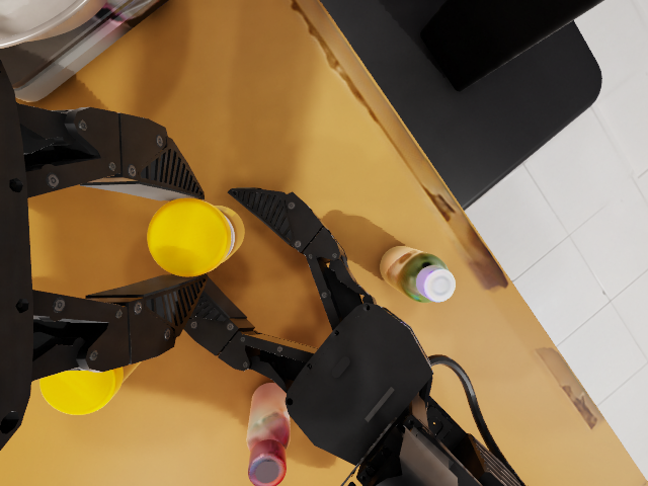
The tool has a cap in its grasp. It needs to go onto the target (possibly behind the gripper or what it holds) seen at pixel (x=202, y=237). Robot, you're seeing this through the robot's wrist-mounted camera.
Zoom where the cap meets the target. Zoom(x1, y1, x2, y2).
zoom(150, 170, 300, 320)
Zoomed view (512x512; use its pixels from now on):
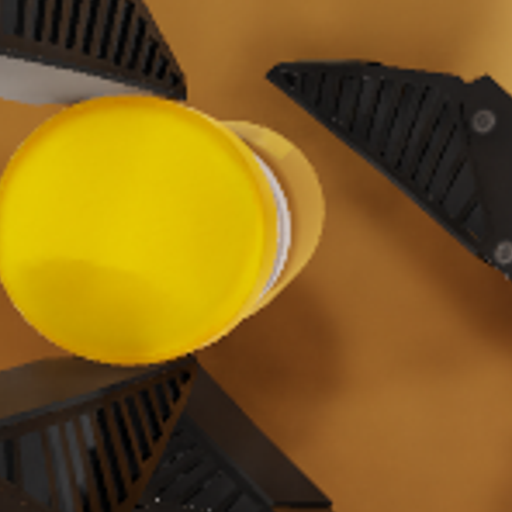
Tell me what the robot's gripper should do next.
Swing the cap's tail end 4 degrees right and 5 degrees down in the image, pivoting on its leading end. Shift the cap 2 mm right and 2 mm down in the image. Then guide it straight on.
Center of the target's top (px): (178, 231)
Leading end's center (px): (149, 229)
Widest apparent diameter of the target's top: 218 px
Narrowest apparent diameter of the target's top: 204 px
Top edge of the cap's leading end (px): (148, 101)
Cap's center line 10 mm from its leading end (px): (130, 230)
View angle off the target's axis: 13 degrees
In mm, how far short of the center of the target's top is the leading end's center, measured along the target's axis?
Unclear when looking along the axis: probably 0 to 23 mm. A look from the side would settle it.
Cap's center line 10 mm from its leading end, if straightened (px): (135, 234)
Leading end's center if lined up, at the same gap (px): (160, 238)
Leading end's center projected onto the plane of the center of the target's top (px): (168, 223)
